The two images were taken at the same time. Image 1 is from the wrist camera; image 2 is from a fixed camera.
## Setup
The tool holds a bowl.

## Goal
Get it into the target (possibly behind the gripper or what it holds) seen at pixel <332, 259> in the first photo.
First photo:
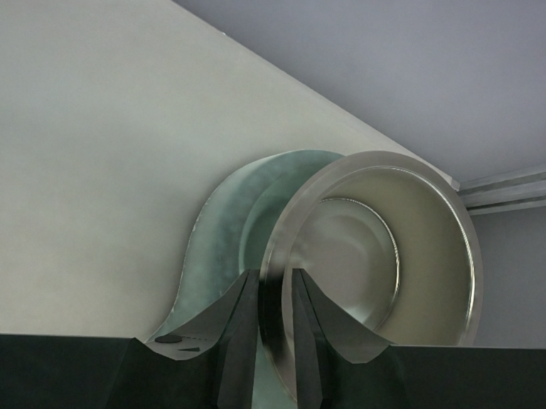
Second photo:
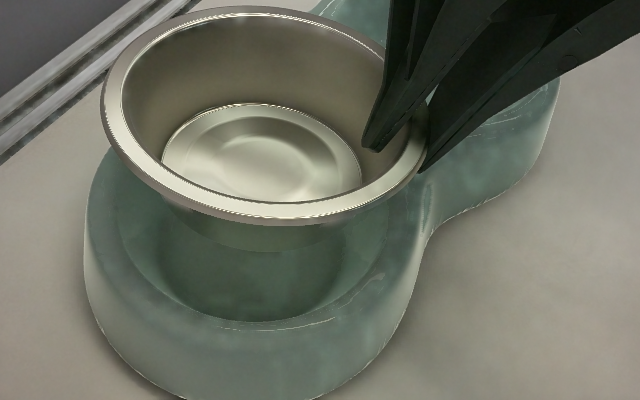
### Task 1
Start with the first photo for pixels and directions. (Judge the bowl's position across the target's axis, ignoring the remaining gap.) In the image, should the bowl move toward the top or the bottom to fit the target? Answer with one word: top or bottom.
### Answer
top
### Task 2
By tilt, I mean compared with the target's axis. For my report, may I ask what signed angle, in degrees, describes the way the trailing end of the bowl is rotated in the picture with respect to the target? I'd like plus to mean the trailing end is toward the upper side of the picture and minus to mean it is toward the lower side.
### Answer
-7°
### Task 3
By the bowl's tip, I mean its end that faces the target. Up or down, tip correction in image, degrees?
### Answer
Down 7°
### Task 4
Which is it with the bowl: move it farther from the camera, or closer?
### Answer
Move it farther from the camera, 1 mm.
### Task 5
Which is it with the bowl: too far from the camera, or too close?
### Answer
Too close to the camera, 1 mm.
